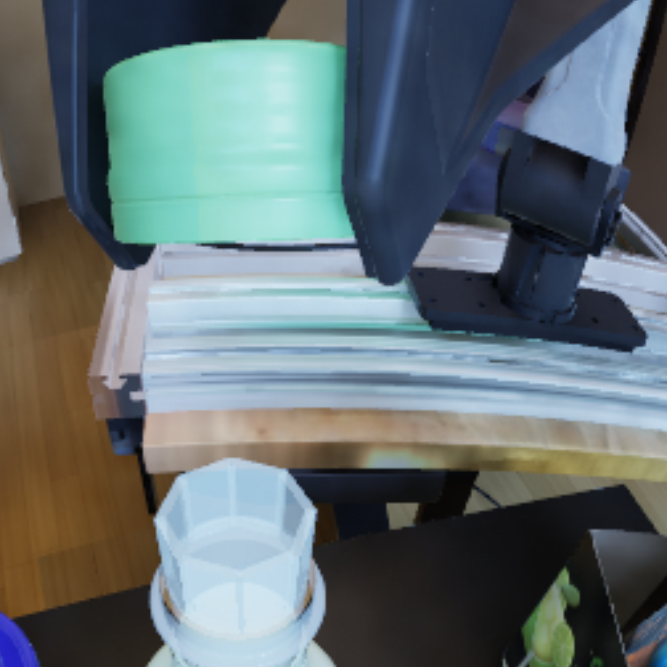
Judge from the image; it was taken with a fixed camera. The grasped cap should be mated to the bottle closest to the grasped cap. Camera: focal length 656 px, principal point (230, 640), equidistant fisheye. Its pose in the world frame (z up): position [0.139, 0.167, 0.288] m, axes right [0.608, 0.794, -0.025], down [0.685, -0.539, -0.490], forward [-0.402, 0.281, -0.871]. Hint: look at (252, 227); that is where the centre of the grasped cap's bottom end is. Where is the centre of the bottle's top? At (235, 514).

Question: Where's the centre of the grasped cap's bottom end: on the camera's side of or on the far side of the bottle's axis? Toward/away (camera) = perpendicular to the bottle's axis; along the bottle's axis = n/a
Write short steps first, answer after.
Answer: Bottom at (252, 227), bottle at (235, 514)
Gap along the axis ≈ 36.6 mm
Pushed straight on, it lands at (252, 484)
Its miss has a component of 29.9 px away from the camera
Scale that way ≈ 5.73 px/mm
Offset = 29.9 / 5.73 = 5.2 mm
Final answer: Far side
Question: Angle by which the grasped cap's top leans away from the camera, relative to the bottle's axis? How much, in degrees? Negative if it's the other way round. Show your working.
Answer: If it were straight, the grasped cap would be seen about 65° from end-on
It's seen about 85° from end-on
Its top leans 85 - 65 = 20° away from the camera, so its bottom points towards the camera
Final answer: 20
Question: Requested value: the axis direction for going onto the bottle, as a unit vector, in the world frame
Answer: [0.00, 0.00, -1.00]
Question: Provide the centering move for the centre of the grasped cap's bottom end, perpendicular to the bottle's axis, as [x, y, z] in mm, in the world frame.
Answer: [2.7, -5.0, 0.0]
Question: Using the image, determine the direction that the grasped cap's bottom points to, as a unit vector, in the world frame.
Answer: [0.28, -0.18, -0.94]
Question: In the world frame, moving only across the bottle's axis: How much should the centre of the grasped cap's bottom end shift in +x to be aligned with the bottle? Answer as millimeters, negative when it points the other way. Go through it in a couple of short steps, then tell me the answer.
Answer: Move right ≈ -2.3 mm, along [0.61, 0.79, 0.00]
Move away from the camera ≈ -5.2 mm, along [-0.79, 0.61, 0.00]
x: -2.3 × 0.61 + -5.2 × -0.79 = 2.7 mm
Final answer: 2.7
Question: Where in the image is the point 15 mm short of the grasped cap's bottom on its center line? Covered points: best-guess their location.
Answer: (244, 77)
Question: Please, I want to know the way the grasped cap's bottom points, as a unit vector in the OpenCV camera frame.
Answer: [0.05, 0.75, 0.66]
